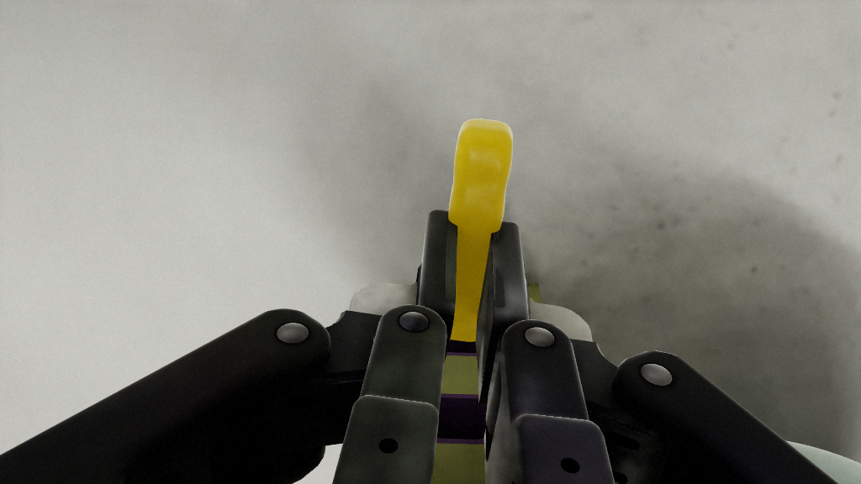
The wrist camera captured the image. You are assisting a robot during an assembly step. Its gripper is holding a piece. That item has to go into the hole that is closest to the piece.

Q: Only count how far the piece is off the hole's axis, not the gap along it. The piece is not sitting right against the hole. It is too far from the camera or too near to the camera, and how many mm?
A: Too far from the camera, by 3.4 mm.
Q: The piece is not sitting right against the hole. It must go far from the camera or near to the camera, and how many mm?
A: Near to the camera, by 3.4 mm.
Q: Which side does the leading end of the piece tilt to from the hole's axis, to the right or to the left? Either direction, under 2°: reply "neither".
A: left
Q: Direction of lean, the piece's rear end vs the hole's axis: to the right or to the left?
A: right
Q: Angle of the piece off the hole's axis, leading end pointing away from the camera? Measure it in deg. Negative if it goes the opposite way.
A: 9
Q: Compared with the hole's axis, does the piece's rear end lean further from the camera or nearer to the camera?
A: nearer
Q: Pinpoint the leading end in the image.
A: [459, 331]
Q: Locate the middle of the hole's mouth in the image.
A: [459, 417]
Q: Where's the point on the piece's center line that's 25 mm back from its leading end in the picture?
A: [471, 242]
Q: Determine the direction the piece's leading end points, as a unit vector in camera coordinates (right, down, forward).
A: [-0.08, 0.86, 0.50]
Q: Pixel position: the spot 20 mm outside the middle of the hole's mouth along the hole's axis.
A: [458, 346]
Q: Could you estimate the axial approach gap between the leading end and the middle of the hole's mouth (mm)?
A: 22.1 mm
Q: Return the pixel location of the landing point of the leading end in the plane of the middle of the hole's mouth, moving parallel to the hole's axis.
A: [459, 409]
